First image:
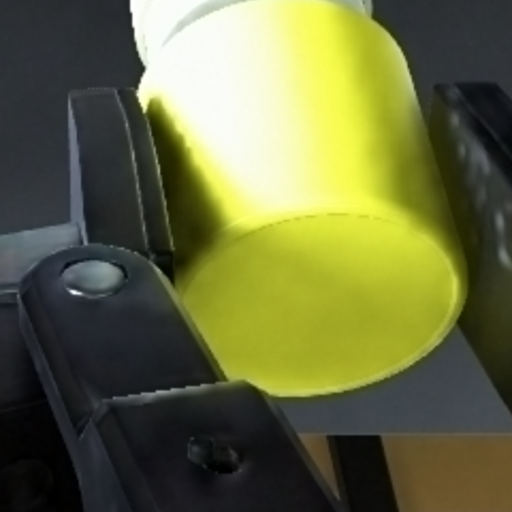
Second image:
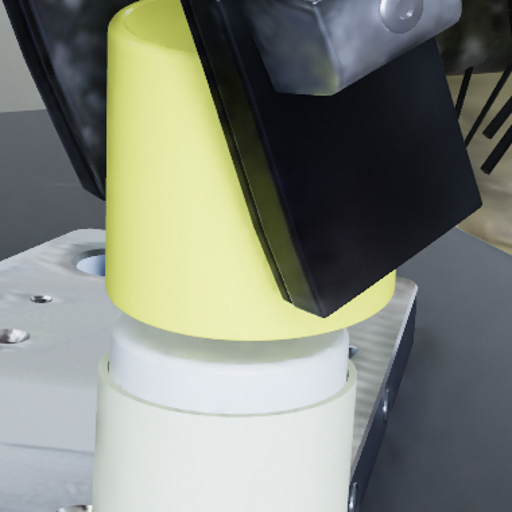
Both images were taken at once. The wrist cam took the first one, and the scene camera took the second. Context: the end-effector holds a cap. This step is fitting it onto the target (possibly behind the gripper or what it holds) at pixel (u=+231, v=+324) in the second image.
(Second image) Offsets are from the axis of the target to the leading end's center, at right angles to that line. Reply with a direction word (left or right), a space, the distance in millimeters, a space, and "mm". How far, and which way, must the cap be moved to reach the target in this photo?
left 1.8 mm

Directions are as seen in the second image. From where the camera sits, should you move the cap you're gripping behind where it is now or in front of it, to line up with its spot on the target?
In front

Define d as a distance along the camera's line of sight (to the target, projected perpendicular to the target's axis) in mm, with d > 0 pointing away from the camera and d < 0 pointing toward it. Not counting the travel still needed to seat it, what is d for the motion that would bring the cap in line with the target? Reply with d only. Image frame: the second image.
-2.4

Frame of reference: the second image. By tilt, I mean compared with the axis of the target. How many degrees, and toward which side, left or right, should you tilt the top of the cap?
2 degrees, right

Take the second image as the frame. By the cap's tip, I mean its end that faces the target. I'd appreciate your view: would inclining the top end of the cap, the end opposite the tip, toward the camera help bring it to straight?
No

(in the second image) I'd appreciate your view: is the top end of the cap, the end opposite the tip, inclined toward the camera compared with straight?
Yes

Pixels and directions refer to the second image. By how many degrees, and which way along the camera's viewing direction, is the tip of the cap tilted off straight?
3° away from the camera
